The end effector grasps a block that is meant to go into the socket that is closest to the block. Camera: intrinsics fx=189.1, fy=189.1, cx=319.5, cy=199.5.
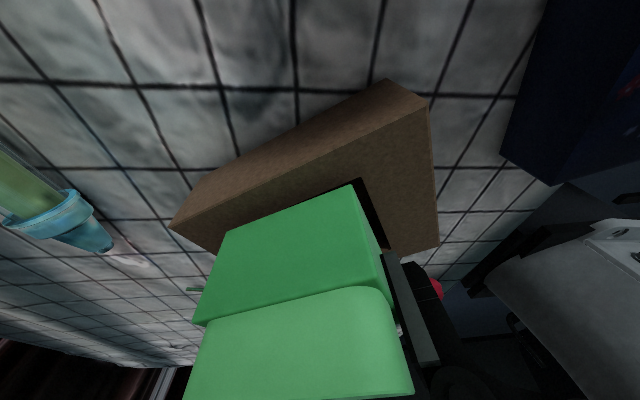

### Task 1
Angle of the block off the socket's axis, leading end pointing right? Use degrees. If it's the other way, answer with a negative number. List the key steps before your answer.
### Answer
Leading end at (314, 246)
50 mm back along its center line: (318, 372)
If it were straight, that would be at (322, 372)
The difference has a component of 3.4 px left
At about 2.98 px/mm, that's 3.4 / 2.98 = 1.1 mm
Its rear end leans asin(1.1 / 50) = 1° that way, so its leading end points right
Final answer: 1
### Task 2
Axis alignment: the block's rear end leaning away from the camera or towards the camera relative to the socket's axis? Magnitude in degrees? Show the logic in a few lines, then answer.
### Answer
If it were straight, the block would be seen about 56° from end-on
It's seen about 56° from end-on
Its rear end leans 56 - 56 = 0°
Final answer: 0°
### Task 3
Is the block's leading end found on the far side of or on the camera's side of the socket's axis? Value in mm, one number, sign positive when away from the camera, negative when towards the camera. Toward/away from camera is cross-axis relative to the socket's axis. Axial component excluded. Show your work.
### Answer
Leading end at (314, 246), socket at (324, 239)
Gap along the axis ≈ 9.0 mm
Pushed straight in, it lands at (313, 232)
Its miss has a component of 8.0 px towards the camera
Scale that way ≈ 1.06 px/mm
Offset = 8.0 / 1.06 = 7.5 mm
Final answer: -7.5
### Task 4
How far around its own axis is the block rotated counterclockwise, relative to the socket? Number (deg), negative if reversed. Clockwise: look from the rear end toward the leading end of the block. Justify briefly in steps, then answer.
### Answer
Across its leading end, its midline runs from (265, 261) to (371, 228)
Matched to the socket, that would run from (266, 262) to (370, 227)
So it's rolled about 1° clockwise
Final answer: -1
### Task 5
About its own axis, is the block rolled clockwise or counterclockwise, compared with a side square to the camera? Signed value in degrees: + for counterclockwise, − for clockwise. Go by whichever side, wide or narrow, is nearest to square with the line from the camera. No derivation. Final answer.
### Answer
25
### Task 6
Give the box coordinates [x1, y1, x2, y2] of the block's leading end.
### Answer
[225, 182, 384, 282]
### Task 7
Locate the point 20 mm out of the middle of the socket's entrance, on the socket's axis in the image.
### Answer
(328, 271)
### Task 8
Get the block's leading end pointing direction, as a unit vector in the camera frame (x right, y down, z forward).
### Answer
[-0.05, -0.67, 0.74]
